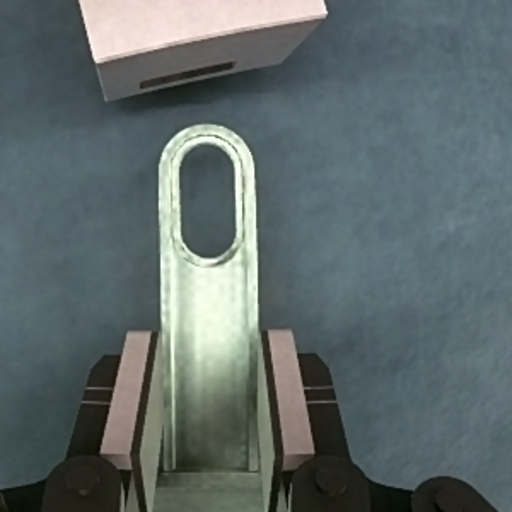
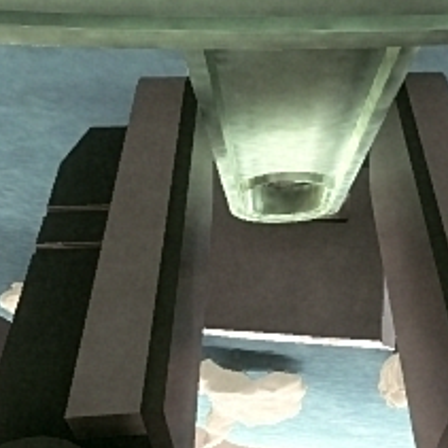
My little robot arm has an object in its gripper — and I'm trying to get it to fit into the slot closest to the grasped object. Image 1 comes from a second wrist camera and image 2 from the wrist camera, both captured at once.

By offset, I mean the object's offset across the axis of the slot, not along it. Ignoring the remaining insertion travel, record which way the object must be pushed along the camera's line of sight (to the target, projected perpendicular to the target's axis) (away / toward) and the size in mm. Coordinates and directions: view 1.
Away, 3.4 mm

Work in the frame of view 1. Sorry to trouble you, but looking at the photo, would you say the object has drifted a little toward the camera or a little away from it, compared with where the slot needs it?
toward

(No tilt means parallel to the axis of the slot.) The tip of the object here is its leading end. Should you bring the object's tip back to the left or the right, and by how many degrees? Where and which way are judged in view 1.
The left, 13°

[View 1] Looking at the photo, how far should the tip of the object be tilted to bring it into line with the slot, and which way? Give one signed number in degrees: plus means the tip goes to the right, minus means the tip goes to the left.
-13°

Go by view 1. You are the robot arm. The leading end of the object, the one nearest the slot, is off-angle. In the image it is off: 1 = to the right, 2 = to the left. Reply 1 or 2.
1

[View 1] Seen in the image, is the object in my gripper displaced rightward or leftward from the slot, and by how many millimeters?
Rightward, 0.9 mm

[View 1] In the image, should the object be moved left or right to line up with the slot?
Left

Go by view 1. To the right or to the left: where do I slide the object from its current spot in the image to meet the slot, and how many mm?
To the left, 0.9 mm
